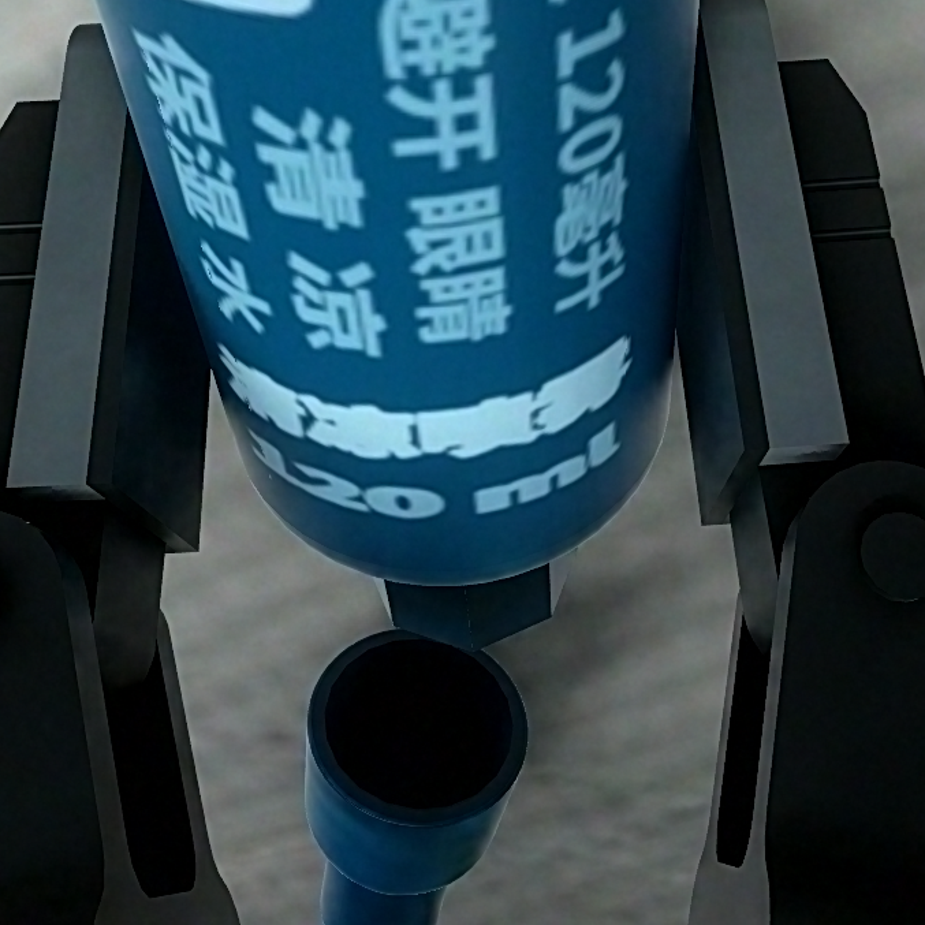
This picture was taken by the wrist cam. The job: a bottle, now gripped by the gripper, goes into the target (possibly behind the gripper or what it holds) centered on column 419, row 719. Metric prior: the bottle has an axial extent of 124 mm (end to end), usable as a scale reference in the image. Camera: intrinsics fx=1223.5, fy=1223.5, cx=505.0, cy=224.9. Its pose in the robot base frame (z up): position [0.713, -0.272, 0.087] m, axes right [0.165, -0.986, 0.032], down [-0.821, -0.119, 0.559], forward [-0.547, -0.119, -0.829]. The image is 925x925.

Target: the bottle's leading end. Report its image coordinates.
[471, 553]
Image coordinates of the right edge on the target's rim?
[512, 740]
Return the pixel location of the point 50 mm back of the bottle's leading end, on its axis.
[430, 199]
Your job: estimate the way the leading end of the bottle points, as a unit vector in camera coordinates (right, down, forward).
[0.05, 0.73, 0.68]
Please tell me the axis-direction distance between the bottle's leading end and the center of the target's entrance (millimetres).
37.5 mm
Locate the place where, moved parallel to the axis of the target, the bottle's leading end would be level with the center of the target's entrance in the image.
[425, 759]
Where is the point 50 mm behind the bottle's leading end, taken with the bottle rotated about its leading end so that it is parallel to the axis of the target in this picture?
[561, 148]
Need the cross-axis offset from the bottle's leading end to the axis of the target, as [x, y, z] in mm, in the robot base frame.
[0.0, 0.8, -5.5]
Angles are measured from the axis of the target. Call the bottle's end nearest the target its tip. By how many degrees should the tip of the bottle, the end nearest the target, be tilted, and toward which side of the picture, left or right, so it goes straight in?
10.6° to the left
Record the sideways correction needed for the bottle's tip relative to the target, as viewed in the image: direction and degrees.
Left, 10.6°
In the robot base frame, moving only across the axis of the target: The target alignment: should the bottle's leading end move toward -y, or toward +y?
+y
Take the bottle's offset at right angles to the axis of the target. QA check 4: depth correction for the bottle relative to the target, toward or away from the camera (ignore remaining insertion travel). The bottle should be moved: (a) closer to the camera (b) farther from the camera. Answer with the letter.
b
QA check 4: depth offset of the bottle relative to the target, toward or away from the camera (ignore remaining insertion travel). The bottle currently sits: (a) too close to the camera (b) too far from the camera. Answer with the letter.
a
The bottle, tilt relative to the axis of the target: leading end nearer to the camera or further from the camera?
further
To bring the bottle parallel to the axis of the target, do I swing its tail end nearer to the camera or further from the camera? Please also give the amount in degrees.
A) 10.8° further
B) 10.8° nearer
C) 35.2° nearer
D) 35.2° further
A
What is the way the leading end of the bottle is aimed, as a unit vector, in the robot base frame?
[-0.97, -0.21, -0.15]
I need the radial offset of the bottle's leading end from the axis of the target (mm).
5.6 mm
